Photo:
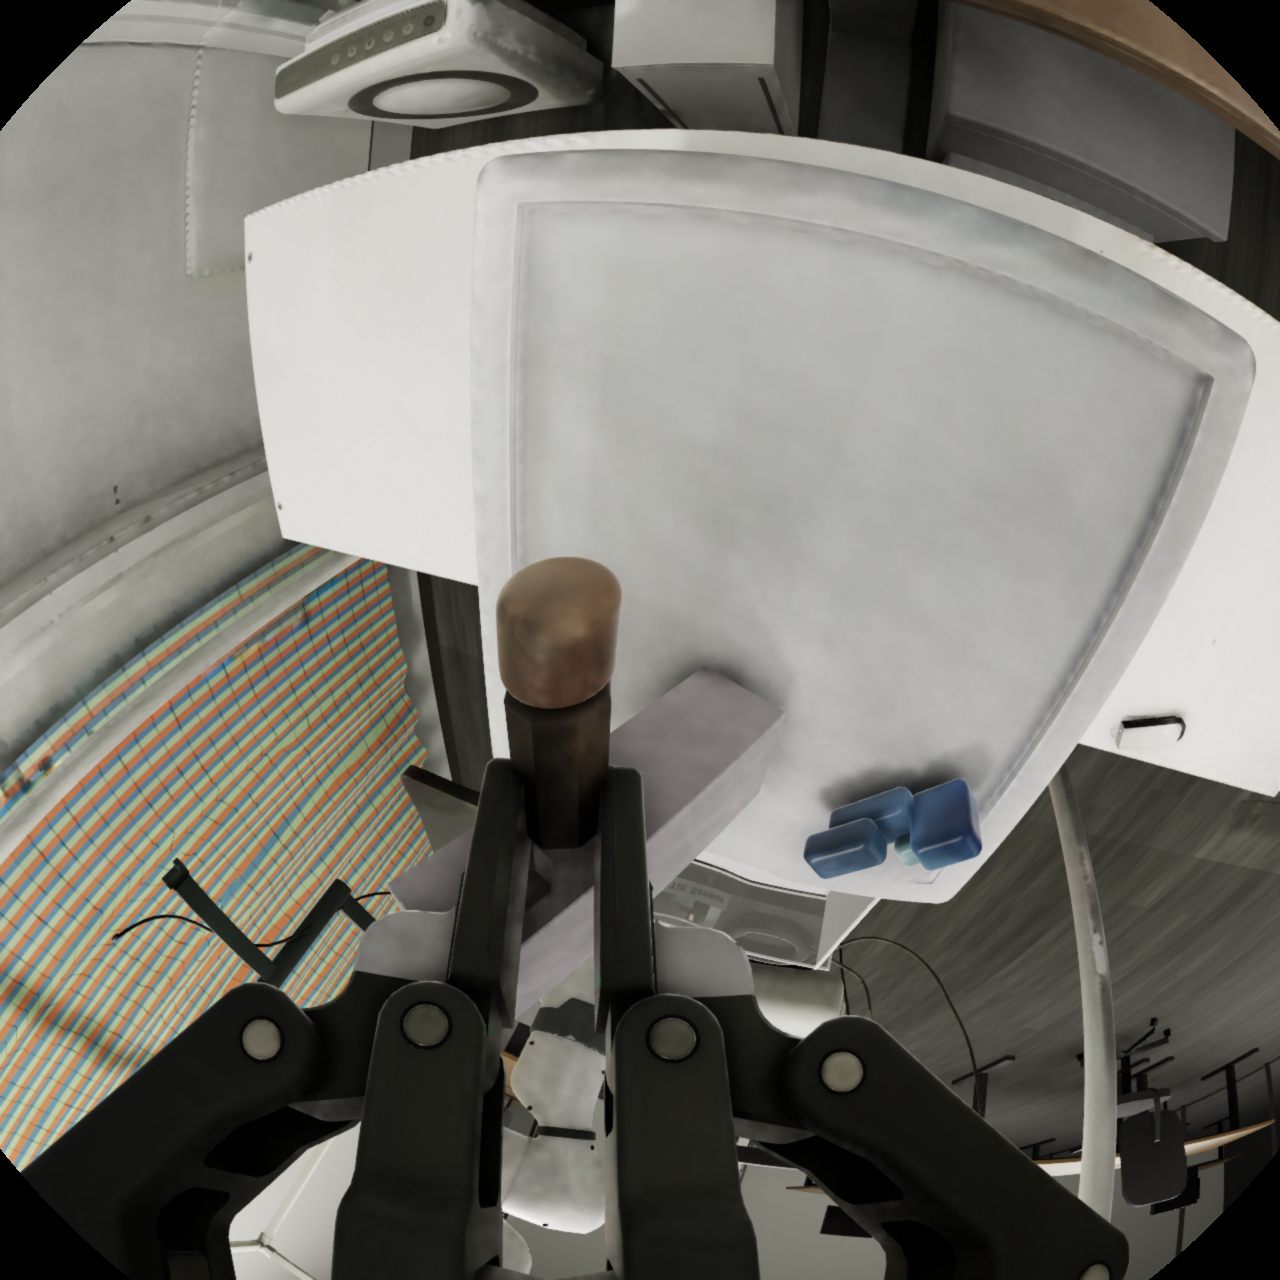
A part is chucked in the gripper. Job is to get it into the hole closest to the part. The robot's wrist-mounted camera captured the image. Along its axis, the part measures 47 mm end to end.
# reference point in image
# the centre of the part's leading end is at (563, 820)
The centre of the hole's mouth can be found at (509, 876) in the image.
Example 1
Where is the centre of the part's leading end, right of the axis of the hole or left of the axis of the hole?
Right
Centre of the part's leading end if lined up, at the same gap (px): (503, 845)
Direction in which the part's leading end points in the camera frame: [-0.06, 0.81, 0.58]
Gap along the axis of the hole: 10 mm
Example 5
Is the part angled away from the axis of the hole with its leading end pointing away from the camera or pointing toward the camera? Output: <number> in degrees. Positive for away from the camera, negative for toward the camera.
0
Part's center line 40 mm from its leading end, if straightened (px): (558, 629)
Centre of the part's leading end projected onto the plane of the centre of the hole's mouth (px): (565, 852)
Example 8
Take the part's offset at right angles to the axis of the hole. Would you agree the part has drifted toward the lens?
No
